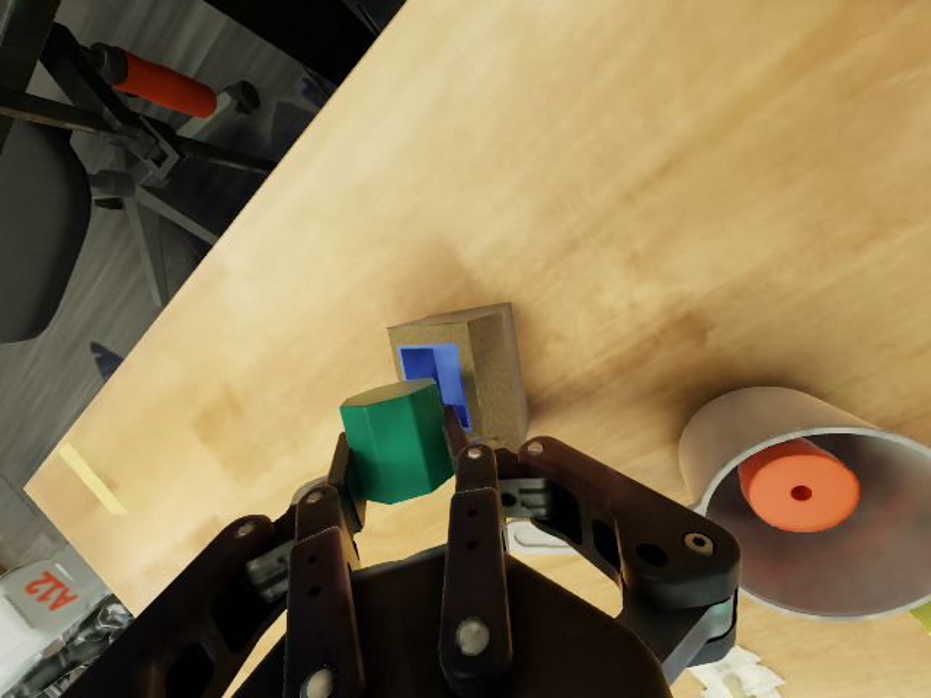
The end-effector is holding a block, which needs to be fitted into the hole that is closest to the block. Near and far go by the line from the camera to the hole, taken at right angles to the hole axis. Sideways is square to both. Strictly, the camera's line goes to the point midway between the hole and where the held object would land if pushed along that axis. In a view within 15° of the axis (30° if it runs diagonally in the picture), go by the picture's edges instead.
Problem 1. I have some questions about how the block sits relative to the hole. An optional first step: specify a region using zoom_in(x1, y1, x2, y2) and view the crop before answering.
zoom_in(280, 240, 560, 520)
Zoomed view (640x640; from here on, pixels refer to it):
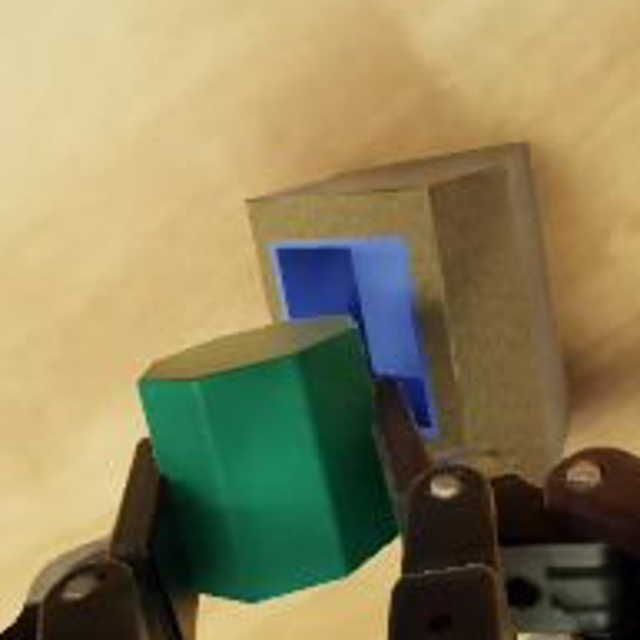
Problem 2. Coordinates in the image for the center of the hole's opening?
(349,333)
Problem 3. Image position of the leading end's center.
(343,407)
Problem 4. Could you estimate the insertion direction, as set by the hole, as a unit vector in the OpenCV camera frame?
[0.65, -0.24, 0.72]
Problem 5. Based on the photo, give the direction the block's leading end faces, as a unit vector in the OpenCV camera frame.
[0.58, -0.21, 0.79]
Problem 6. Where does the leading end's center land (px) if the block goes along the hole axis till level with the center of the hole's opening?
(398,378)
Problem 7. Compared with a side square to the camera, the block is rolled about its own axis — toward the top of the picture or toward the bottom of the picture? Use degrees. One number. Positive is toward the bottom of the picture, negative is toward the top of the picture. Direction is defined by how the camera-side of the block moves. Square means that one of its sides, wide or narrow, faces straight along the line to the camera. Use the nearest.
20
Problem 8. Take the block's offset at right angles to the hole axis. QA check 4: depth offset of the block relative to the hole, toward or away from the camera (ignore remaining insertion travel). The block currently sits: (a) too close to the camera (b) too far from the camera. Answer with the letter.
a
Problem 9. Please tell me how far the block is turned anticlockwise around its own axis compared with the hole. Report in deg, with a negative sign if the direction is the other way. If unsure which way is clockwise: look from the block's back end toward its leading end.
5
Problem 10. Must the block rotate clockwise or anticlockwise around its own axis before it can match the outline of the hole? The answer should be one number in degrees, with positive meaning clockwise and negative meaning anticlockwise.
5
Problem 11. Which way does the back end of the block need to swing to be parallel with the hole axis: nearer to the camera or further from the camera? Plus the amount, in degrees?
6 deg further
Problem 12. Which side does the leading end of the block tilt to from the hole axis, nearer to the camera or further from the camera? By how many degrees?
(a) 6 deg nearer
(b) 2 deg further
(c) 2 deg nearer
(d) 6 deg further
d
